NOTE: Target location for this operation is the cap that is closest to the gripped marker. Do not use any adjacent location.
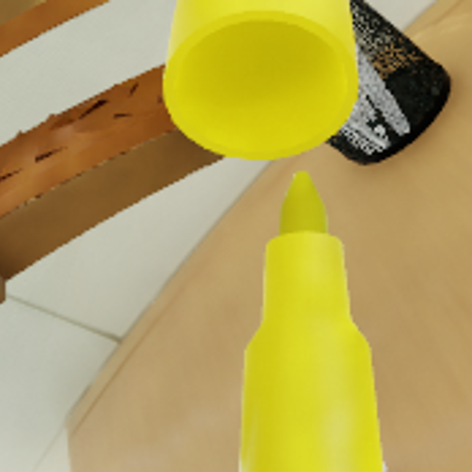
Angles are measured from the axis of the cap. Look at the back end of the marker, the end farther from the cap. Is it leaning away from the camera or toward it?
Away

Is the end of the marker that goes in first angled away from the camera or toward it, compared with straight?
toward

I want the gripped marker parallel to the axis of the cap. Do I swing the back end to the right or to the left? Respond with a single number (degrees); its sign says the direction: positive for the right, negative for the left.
0

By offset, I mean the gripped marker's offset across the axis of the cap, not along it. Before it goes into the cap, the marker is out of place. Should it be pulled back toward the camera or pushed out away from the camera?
Pulled back

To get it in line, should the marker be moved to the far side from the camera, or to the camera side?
To the camera side, 6 mm.

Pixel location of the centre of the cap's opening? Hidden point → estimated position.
(260, 88)

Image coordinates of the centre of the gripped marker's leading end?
(301, 174)

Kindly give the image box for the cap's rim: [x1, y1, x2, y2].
[174, 19, 346, 151]

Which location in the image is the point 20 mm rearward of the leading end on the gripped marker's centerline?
(310, 432)

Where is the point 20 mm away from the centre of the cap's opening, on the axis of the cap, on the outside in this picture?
(258, 250)

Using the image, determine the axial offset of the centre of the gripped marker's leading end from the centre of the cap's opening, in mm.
4 mm

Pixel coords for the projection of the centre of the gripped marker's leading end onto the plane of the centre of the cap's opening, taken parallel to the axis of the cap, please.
(300, 150)

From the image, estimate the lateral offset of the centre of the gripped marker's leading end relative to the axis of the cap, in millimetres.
6 mm
